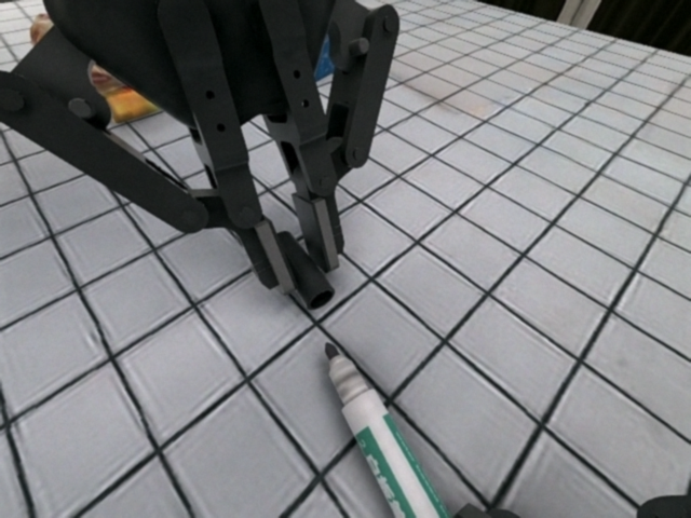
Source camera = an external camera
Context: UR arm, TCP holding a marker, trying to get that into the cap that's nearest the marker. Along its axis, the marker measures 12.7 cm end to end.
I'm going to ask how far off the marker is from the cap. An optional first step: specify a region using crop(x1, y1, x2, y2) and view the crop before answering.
crop(260, 260, 400, 400)
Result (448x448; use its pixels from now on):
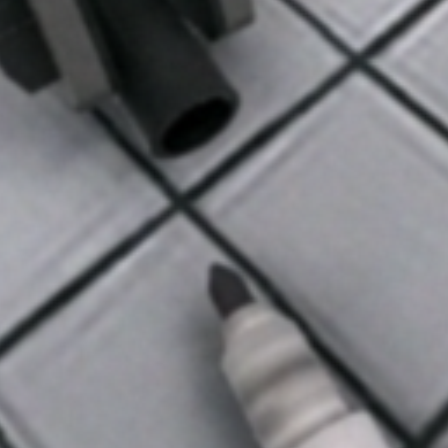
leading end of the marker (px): (213, 264)
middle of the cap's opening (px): (197, 125)
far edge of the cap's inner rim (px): (205, 140)
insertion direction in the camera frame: [-0.55, -0.68, 0.49]
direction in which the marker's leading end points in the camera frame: [-0.50, -0.71, 0.50]
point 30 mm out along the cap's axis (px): (312, 291)
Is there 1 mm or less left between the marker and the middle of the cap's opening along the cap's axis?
no
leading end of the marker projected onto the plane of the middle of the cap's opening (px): (141, 152)
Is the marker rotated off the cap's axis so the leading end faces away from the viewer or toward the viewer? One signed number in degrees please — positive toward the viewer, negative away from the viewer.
0
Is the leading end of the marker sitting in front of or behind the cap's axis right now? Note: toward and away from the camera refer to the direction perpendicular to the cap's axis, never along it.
in front
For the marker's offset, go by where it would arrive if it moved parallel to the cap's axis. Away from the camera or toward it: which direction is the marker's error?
Toward the camera.
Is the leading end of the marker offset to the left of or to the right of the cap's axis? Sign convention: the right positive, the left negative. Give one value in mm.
-9
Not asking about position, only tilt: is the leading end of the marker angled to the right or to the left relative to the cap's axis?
right
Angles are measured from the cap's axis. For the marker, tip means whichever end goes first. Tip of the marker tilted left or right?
Right
